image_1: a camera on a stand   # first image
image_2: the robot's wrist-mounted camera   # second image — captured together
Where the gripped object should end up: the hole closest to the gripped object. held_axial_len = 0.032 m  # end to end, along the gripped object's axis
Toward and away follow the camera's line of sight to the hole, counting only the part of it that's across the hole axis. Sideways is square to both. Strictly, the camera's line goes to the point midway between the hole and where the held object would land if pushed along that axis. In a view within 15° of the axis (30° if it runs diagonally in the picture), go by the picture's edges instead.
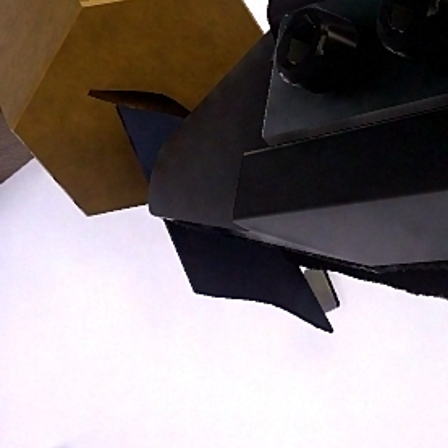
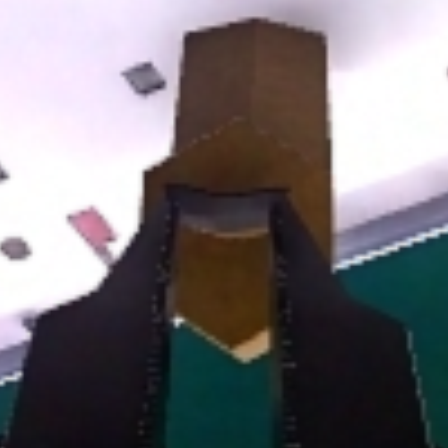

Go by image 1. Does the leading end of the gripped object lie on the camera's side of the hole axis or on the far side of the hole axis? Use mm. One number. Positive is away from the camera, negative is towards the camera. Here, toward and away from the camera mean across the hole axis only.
1
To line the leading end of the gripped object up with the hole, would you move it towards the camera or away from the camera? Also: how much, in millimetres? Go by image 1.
Towards, 1 mm
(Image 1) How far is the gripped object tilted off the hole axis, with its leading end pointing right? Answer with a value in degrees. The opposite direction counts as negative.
3
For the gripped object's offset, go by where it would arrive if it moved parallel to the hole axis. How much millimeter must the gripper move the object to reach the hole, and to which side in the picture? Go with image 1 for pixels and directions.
1 mm to the left
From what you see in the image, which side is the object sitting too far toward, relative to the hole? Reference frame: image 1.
The right
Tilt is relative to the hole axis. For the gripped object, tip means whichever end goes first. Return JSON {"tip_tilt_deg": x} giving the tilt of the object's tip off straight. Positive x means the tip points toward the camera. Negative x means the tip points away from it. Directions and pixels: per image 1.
{"tip_tilt_deg": -5}
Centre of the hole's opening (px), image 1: (156, 104)
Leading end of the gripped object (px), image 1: (177, 122)
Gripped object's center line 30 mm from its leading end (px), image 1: (263, 297)
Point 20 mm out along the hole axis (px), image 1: (220, 215)
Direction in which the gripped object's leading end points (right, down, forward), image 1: [-0.20, -0.47, 0.86]
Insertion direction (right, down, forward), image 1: [-0.28, -0.51, 0.81]
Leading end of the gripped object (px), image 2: (223, 227)
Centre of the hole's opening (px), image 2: (235, 229)
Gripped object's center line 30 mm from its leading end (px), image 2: (227, 192)
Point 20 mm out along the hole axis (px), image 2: (223, 205)
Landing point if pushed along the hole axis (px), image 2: (225, 231)
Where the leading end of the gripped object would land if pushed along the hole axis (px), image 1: (168, 106)
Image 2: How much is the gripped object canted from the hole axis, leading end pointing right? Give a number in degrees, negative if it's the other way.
-6
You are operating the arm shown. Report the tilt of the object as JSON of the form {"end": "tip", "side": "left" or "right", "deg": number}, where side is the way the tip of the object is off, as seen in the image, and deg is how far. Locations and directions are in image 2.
{"end": "tip", "side": "left", "deg": 6}
